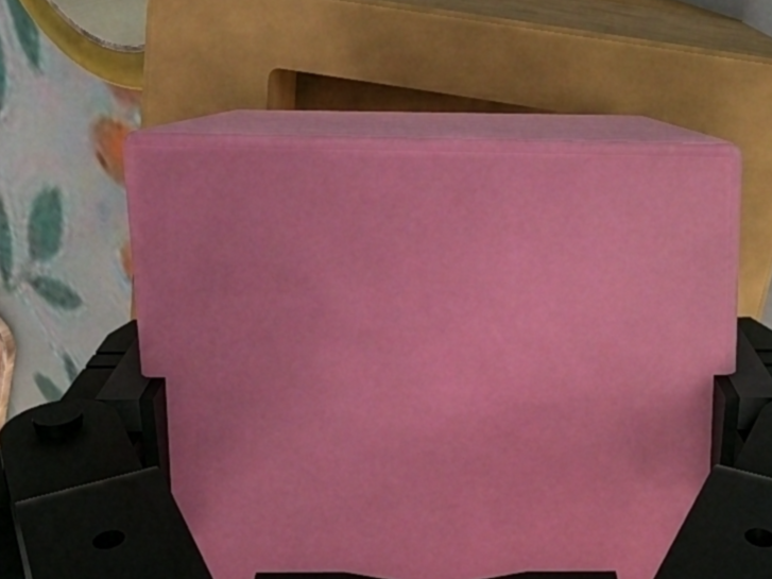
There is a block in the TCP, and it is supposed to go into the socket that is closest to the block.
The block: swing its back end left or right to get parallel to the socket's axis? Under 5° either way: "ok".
ok
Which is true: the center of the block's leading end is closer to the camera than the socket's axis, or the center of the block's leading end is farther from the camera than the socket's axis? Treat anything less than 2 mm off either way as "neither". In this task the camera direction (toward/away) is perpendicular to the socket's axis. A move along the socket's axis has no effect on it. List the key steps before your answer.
Leading end at (442, 310), socket at (446, 281)
Gap along the axis ≈ 16.2 mm
Pushed straight in, it lands at (443, 276)
Its miss has a component of 5.6 px closer to the camera
Scale that way ≈ 4.91 px/mm
Offset = 5.6 / 4.91 = 1.1 mm
Final answer: neither
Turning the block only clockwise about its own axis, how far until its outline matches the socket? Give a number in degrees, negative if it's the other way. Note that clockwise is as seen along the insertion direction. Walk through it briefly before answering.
Across its leading end, its midline runs from (235, 308) to (648, 312)
Matched to the socket, that would run from (237, 281) to (645, 339)
So it's rolled about 8° counterclockwise
Final answer: 8
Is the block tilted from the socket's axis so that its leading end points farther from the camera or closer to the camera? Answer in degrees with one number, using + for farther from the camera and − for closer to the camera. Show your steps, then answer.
Leading end at (442, 310)
50 mm back along its center line: (438, 410)
If it were straight, that would be at (434, 465)
The difference has a component of 52.1 px closer to the camera
At about 6.89 px/mm, that's 52.1 / 6.89 = 7.6 mm
Its back end leans asin(7.6 / 50) = 9° that way, so its leading end points farther from the camera
Final answer: 9
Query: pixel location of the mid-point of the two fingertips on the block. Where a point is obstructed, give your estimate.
(442, 347)
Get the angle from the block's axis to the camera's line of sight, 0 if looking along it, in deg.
15°
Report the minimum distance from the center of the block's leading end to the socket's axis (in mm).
1.3 mm
